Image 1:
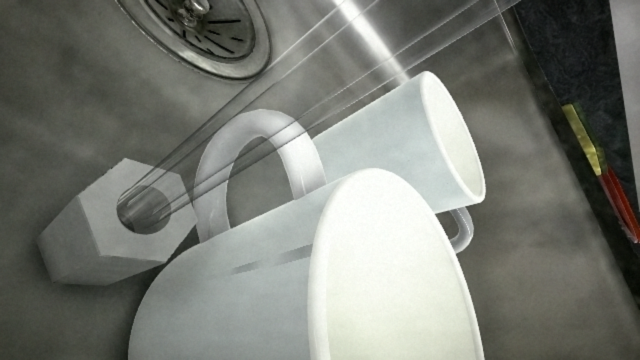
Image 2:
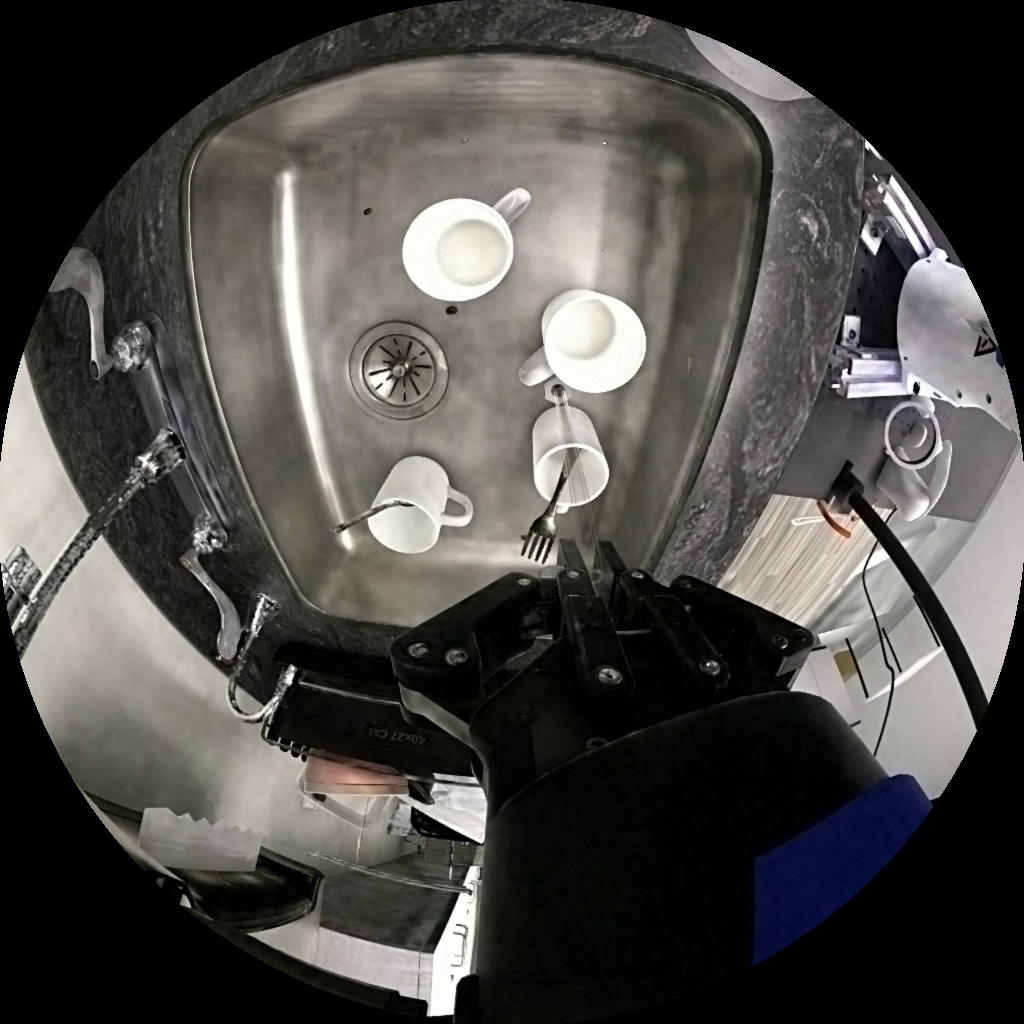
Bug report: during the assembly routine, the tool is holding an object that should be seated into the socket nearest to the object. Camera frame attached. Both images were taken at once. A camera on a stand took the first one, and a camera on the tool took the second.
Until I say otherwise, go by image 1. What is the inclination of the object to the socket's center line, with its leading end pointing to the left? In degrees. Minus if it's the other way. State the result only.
-1
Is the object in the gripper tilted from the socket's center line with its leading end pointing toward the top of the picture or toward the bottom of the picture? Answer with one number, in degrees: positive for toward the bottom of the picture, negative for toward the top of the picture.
1
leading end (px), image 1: [140, 208]
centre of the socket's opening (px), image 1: [145, 209]
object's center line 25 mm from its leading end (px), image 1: [190, 172]
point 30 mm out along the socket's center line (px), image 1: [207, 167]
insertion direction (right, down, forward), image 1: [-0.74, 0.33, 0.59]
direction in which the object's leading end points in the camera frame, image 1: [-0.73, 0.34, 0.59]
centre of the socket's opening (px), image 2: [558, 390]
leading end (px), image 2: [559, 393]
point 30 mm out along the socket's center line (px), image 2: [561, 403]
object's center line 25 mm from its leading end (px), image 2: [561, 403]
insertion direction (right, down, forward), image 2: [0.03, -0.64, 0.77]
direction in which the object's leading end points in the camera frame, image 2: [0.04, -0.65, 0.76]
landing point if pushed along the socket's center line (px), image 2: [559, 392]
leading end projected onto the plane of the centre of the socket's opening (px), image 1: [137, 210]
